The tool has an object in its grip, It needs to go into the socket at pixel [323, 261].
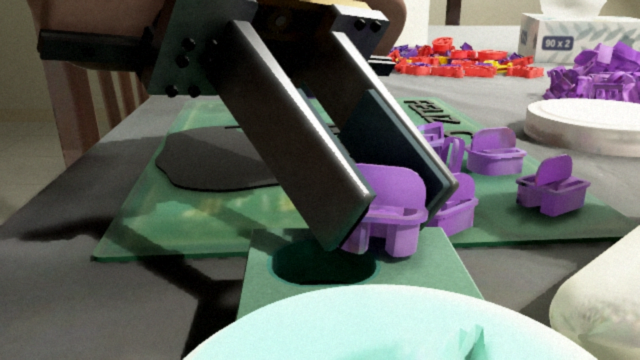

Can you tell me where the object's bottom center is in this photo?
(373, 241)

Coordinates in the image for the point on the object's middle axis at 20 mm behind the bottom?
(381, 176)

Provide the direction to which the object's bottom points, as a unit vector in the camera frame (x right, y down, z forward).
[-0.09, 0.97, 0.24]

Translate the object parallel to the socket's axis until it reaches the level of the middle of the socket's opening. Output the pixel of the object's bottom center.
(373, 247)

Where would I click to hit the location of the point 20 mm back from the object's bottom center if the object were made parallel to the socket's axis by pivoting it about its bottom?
(376, 177)

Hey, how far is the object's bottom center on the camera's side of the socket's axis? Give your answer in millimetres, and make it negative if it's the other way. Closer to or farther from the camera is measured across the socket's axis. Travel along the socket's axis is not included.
-10.3

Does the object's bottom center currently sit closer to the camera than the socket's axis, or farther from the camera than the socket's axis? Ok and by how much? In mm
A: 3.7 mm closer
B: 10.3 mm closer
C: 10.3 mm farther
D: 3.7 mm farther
C

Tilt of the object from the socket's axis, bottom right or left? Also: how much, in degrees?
Left, 4.8 degrees

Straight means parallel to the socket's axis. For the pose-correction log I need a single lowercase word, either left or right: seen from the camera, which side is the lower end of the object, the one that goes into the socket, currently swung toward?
left

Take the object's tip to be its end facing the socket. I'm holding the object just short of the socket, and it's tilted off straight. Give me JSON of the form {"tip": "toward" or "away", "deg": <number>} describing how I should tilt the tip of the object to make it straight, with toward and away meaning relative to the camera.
{"tip": "away", "deg": 5.4}

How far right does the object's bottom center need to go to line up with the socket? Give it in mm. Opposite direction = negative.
-14.2

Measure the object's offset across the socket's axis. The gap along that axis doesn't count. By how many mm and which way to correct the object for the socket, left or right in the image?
14.2 mm left
